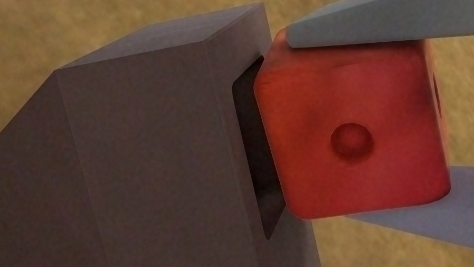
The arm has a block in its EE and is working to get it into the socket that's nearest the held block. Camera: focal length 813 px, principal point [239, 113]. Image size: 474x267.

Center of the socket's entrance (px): [265, 142]
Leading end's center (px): [281, 121]
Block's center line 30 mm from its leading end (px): [418, 98]
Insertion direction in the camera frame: [-0.95, 0.16, 0.27]
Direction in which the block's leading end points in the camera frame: [-0.94, 0.16, 0.29]
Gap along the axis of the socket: 4.7 mm
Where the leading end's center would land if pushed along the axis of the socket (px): [261, 124]
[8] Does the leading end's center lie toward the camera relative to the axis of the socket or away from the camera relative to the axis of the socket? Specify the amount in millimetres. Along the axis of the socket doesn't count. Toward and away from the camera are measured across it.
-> Toward, 1.3 mm
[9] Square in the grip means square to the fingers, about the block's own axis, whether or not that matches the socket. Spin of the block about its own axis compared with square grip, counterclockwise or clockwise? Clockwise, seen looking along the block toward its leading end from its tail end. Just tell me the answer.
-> Counterclockwise
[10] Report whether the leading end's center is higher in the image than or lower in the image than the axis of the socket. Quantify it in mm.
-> Higher, 4.0 mm
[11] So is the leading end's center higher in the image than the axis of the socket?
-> Yes
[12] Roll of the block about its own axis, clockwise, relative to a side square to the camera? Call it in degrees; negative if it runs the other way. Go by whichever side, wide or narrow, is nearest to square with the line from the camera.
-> -23
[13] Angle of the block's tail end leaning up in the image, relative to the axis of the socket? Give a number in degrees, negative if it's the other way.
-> 0
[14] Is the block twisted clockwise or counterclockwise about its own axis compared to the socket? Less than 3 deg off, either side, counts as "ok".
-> Counterclockwise
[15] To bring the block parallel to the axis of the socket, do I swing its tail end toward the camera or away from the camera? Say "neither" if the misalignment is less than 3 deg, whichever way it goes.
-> neither
